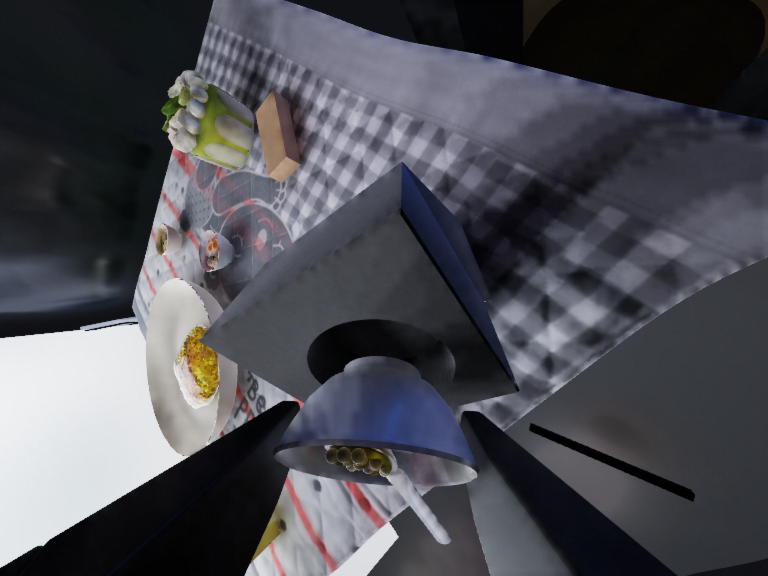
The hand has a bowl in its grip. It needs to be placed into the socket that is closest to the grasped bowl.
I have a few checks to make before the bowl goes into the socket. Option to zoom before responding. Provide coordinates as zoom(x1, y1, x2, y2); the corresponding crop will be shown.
zoom(170, 236, 510, 576)
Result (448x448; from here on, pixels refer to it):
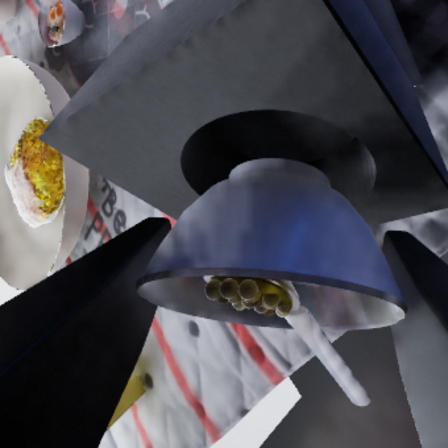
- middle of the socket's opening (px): (276, 177)
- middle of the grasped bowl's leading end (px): (279, 184)
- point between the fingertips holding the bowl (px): (284, 237)
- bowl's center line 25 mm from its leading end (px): (266, 350)
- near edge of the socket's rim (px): (282, 110)
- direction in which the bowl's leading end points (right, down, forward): [0.07, -0.69, 0.72]
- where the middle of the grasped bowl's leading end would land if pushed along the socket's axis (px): (280, 171)
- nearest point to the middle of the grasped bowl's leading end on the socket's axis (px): (275, 190)
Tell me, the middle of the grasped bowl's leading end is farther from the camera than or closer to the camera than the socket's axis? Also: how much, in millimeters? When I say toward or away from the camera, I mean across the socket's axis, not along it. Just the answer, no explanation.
closer, 2.4 mm
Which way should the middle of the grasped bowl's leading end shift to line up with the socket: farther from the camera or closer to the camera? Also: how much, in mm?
farther, 2.4 mm
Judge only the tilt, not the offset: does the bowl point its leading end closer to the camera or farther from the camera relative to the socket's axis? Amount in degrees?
closer, 6°
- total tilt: 6°
